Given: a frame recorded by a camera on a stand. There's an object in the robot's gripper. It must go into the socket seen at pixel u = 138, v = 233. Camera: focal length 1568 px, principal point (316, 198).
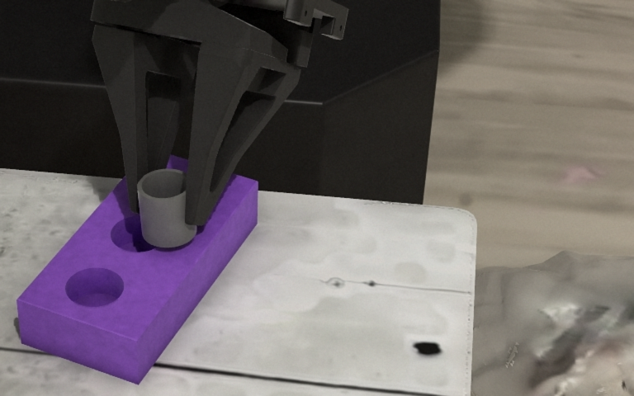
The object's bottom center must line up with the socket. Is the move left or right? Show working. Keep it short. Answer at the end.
Bottom at (169, 231), socket at (138, 233)
Gap along the axis ≈ 3.2 mm
Pushed straight in, it lands at (169, 236)
Its miss has a component of 30.9 px right
Scale that way ≈ 2.38 px/mm
Offset = 30.9 / 2.38 = 13.0 mm
Answer: left

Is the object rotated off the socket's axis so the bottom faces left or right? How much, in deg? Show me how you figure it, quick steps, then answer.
Bottom at (169, 231)
20 mm back along its center line: (165, 192)
If it were straight, that would be at (168, 194)
The difference has a component of 2.7 px left
At about 2.43 px/mm, that's 2.7 / 2.43 = 1.1 mm
Its top leans asin(1.1 / 20) = 3° that way, so its bottom points right
Answer: 3 degrees right

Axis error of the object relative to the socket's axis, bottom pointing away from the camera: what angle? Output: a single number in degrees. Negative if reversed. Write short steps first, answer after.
If it were straight, the object would be seen about 50° from end-on
It's seen about 53° from end-on
Its top leans 53 - 50 = 3° away from the camera, so its bottom points toward the camera
Answer: -3
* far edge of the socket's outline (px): (138, 215)
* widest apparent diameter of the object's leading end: 55 px
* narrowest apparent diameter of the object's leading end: 32 px
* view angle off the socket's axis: 50 degrees
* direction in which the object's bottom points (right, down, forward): [0.02, 0.81, 0.58]
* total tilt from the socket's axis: 5 degrees
